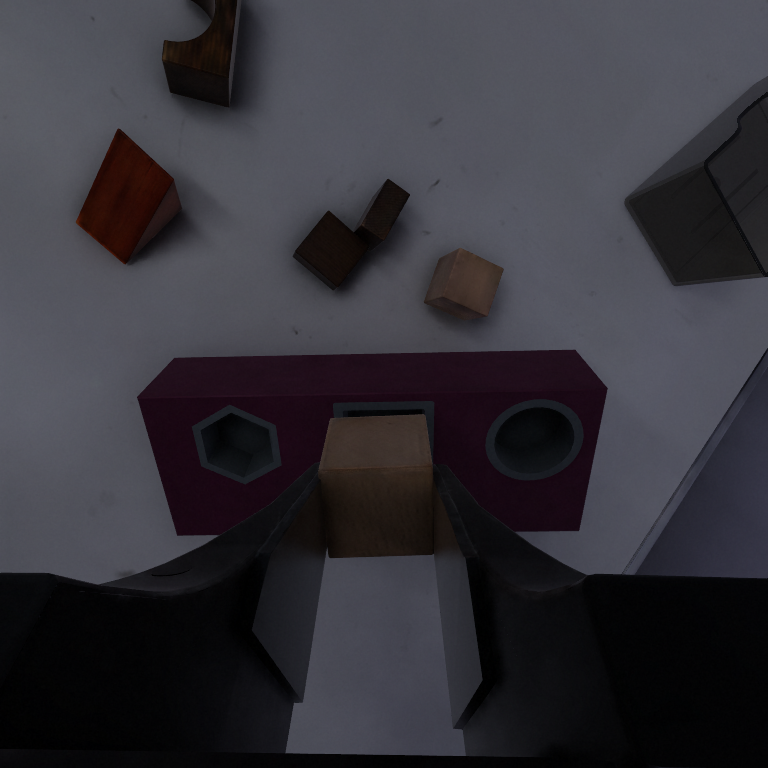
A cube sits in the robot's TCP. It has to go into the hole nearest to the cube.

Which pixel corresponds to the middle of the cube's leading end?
x=379, y=455

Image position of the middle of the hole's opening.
x=384, y=443

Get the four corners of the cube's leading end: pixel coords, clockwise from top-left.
x=329, y=417, x=425, y=413, x=426, y=491, x=338, y=494

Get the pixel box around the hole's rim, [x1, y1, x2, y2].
[342, 409, 424, 476]

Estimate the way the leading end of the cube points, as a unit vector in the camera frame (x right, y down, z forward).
[0.01, -0.41, 0.91]

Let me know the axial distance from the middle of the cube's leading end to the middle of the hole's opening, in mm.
29.6 mm

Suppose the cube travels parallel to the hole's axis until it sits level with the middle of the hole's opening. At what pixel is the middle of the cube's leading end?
x=381, y=410

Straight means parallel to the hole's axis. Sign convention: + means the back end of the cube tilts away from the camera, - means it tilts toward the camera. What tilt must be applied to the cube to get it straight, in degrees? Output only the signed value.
+3

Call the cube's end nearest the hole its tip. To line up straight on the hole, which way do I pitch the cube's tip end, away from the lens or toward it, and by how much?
Toward the lens, 3°

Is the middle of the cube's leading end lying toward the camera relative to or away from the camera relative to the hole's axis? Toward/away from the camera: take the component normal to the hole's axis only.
Toward

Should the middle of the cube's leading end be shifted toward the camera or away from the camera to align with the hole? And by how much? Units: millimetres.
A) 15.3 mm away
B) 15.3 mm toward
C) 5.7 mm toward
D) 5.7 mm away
A

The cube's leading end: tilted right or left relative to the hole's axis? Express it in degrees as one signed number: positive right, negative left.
0

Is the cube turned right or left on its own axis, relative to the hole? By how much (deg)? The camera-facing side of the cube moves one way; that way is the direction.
Left, 1 degree

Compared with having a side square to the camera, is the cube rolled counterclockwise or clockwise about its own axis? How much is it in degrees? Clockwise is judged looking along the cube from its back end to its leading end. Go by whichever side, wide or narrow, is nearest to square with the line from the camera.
Counterclockwise, 5 degrees
